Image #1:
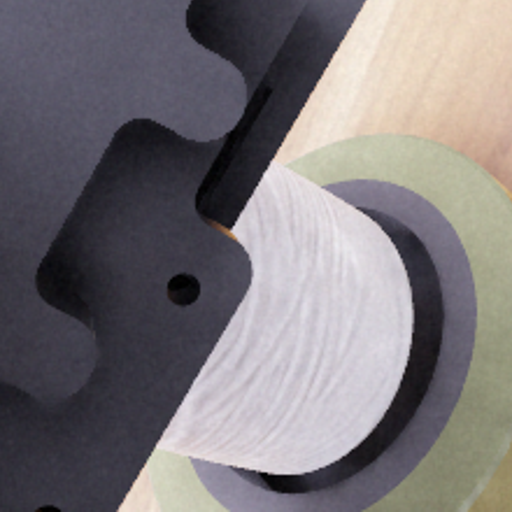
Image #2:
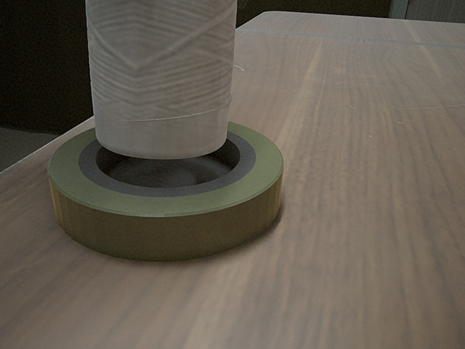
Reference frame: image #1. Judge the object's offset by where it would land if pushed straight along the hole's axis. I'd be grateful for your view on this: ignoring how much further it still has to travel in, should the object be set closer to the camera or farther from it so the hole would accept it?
farther

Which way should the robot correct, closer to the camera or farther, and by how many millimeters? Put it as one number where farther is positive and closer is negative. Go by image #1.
+2.7 mm

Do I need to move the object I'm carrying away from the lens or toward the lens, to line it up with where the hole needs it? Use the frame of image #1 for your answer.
I need to move it away from the lens.

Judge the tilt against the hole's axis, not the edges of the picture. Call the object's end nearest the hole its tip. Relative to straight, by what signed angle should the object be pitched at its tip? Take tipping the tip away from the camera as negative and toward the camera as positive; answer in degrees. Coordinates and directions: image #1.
+2°

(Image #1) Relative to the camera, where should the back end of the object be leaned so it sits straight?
Away from the camera

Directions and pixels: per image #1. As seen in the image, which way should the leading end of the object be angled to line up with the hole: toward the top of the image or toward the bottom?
bottom

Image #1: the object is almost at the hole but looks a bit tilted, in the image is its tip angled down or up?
its tip is angled up.
